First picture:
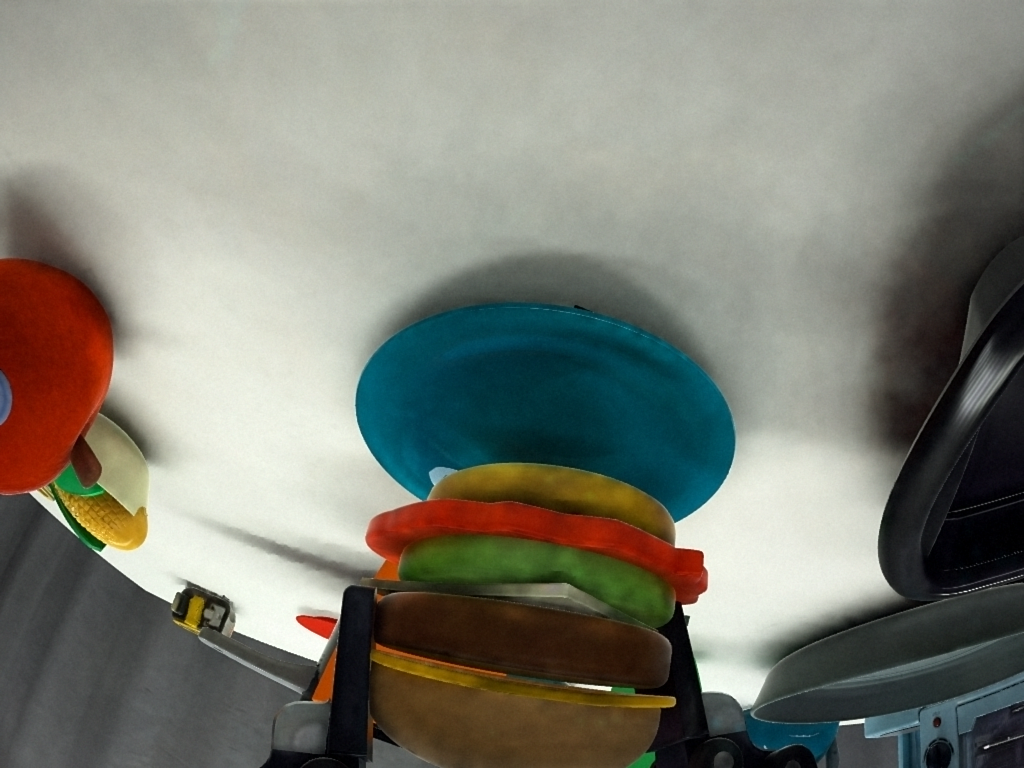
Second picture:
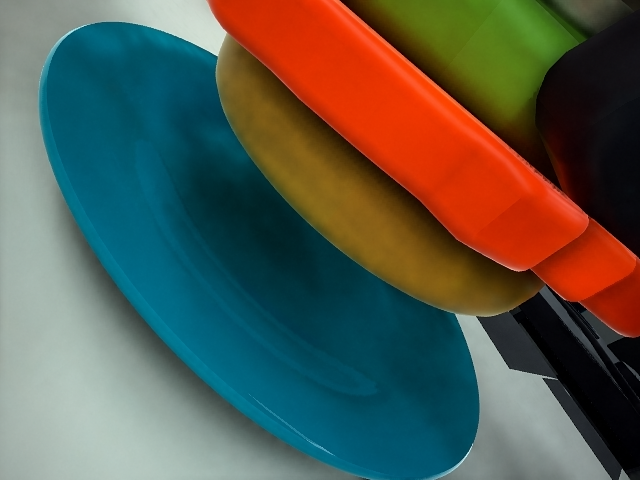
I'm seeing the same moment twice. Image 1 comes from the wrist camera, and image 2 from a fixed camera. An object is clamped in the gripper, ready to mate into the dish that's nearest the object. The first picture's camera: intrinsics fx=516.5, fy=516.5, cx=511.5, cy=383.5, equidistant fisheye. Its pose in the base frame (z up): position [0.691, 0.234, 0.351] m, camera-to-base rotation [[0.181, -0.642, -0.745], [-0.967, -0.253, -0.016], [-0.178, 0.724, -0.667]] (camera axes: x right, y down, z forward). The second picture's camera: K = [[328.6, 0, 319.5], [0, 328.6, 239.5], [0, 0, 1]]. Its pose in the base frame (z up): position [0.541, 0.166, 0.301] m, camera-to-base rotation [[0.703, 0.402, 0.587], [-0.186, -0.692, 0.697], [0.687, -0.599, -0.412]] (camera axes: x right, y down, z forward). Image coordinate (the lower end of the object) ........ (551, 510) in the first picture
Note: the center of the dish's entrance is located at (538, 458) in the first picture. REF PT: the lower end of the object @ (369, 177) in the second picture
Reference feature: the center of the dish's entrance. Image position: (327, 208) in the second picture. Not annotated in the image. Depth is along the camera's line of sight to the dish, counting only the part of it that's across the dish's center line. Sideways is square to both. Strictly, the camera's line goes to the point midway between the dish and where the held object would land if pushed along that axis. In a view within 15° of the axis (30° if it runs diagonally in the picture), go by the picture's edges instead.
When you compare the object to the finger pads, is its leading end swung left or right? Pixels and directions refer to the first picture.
right
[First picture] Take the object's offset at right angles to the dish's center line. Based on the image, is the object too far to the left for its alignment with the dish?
No
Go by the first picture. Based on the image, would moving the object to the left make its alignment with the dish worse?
No
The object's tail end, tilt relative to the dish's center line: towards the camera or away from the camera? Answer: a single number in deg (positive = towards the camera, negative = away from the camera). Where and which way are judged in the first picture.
-9
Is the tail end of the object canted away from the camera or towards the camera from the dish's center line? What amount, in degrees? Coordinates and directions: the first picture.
9° away
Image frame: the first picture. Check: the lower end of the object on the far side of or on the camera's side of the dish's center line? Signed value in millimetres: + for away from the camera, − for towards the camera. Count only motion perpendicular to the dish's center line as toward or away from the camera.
3.7
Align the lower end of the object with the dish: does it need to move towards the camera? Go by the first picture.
yes
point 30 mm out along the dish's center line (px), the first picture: (518, 565)
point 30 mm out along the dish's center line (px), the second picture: (443, 102)
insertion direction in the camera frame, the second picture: [-0.69, 0.60, 0.41]
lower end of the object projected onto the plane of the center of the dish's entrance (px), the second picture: (323, 219)
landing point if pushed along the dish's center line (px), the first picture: (557, 469)
